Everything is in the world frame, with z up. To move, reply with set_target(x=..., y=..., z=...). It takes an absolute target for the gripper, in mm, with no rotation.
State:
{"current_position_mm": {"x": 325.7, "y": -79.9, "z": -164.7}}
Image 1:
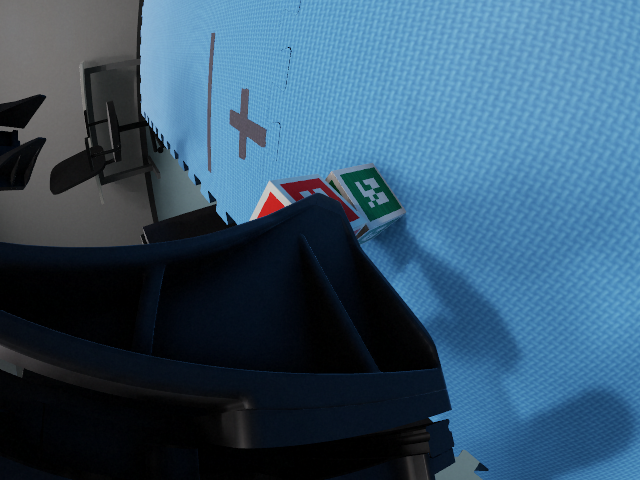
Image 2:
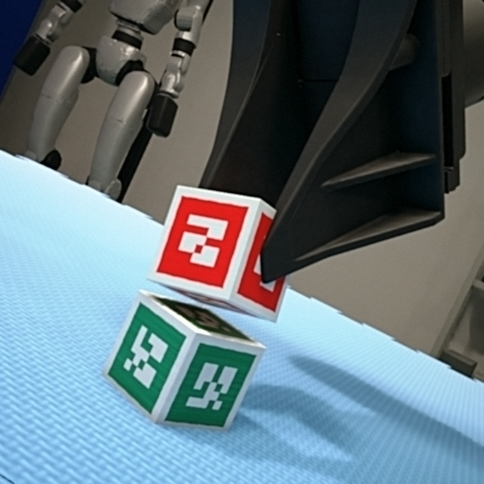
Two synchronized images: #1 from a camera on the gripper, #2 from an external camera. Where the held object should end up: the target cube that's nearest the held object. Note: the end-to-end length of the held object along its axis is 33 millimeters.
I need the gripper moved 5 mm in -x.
set_target(x=320.7, y=-79.9, z=-164.7)
